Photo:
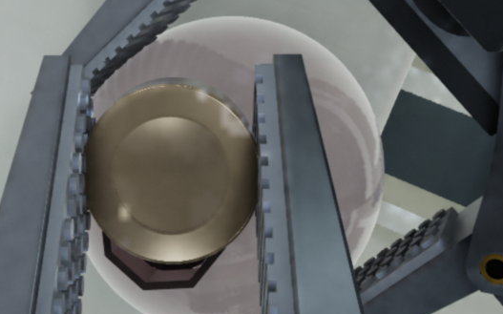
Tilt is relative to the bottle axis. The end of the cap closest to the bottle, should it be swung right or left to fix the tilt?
It should be swung right.
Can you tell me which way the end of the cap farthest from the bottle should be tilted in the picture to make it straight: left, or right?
Left
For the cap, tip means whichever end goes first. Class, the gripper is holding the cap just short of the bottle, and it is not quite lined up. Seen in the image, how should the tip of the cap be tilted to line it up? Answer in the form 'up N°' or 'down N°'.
down 2.0°
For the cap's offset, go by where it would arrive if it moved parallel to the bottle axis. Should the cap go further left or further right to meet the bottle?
left
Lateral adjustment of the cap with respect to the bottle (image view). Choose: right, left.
Left
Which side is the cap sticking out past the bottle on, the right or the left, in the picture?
right
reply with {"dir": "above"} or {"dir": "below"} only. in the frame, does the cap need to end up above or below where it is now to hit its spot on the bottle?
{"dir": "below"}
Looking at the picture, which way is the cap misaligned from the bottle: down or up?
Up
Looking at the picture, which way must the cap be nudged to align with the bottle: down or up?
Down
